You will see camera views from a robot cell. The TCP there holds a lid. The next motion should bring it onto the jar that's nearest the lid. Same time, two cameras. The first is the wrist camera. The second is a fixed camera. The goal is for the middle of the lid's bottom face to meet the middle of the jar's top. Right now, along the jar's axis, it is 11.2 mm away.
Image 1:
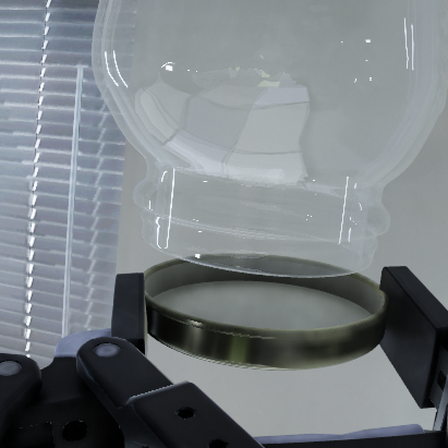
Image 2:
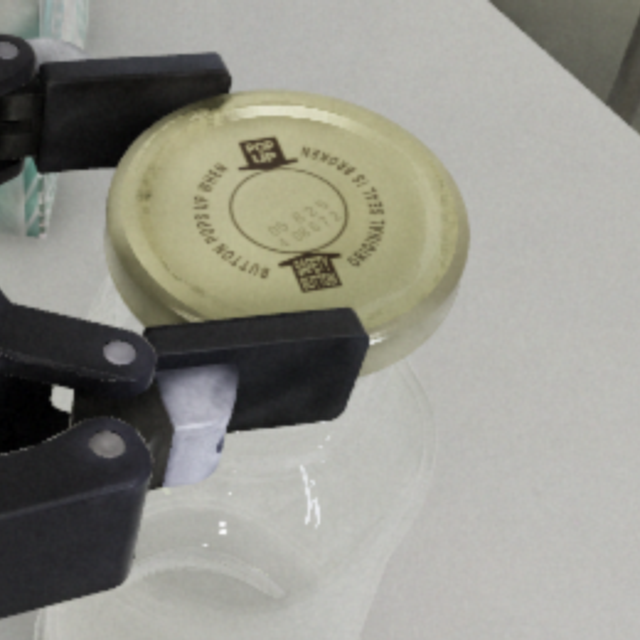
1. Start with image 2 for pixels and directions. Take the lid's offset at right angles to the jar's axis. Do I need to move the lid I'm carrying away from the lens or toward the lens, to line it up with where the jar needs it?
I need to move it toward the lens.
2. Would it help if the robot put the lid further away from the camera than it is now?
No
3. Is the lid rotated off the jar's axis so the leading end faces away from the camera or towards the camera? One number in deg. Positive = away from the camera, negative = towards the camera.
-3.2
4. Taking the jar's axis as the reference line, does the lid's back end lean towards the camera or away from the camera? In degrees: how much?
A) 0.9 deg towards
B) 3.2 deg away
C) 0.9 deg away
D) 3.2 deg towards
B
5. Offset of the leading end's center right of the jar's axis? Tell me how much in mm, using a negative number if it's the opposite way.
3.8
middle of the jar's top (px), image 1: (257, 247)
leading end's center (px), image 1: (264, 284)
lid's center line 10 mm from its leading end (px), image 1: (261, 320)
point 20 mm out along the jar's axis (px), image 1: (247, 323)
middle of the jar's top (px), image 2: (251, 308)
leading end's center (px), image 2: (282, 246)
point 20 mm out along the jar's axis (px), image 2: (262, 239)
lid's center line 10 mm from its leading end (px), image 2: (289, 208)
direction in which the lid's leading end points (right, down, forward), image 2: [-0.03, 0.56, 0.83]
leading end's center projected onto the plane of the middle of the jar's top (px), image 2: (275, 284)
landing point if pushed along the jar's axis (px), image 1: (269, 242)
